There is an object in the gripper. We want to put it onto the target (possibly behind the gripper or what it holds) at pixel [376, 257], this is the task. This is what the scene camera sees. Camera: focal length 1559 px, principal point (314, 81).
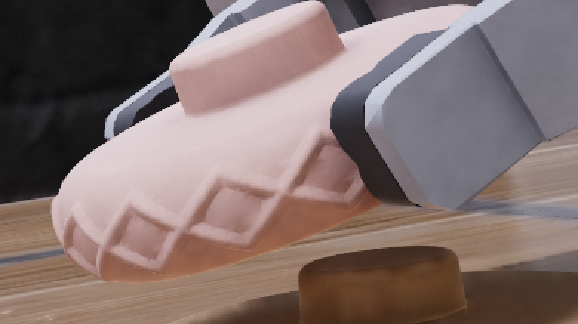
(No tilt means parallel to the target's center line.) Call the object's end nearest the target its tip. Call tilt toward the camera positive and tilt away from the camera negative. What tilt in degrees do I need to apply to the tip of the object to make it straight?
+7°
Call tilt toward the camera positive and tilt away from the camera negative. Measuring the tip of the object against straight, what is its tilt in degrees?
-7°
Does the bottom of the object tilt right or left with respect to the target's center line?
right
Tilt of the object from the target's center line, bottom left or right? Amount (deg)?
16° right
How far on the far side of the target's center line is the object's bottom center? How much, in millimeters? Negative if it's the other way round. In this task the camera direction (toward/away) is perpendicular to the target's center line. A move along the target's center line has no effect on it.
-7.1
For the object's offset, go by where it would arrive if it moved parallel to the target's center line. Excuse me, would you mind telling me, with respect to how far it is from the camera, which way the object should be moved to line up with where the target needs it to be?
Farther from the camera
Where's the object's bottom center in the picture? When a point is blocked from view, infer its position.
(309, 185)
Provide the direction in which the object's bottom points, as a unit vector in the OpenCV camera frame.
[0.38, 0.91, 0.14]
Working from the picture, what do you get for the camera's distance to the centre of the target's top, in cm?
25.1 cm
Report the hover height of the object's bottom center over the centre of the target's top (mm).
13.4
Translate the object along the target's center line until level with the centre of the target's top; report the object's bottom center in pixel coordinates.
(319, 270)
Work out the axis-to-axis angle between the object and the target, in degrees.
17
